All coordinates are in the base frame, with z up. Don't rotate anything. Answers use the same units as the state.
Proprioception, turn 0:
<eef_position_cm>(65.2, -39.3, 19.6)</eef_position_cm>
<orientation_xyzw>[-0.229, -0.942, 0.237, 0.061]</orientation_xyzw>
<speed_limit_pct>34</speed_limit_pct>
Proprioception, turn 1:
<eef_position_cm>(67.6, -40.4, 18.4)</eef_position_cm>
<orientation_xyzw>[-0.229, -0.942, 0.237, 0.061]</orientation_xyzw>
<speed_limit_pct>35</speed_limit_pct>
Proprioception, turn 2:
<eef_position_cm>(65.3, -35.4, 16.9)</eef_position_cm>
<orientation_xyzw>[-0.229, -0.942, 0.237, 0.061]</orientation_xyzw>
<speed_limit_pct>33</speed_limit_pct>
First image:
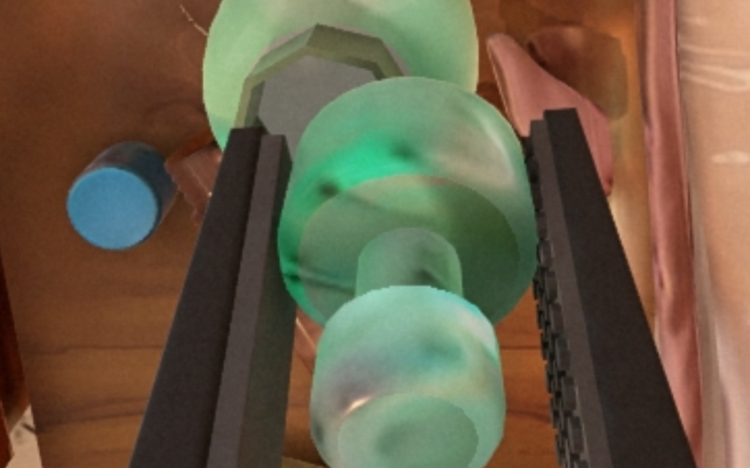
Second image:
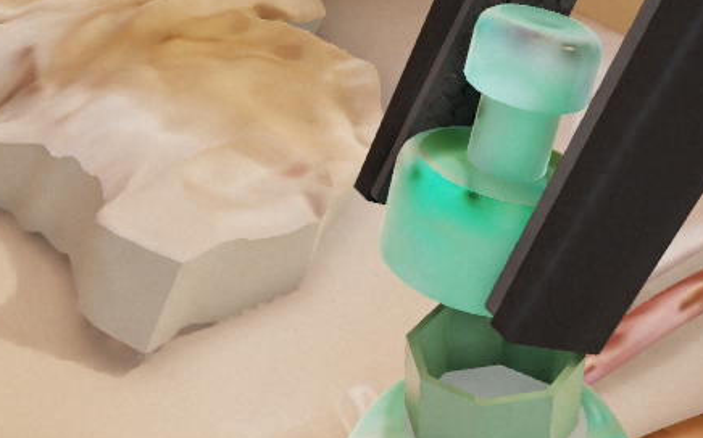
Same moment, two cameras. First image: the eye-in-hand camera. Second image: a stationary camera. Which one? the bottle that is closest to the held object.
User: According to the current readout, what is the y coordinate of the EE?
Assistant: -35.4
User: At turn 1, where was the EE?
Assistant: (67.6, -40.4, 18.4)
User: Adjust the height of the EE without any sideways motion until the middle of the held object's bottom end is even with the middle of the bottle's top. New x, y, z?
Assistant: (65.3, -35.4, 16.3)
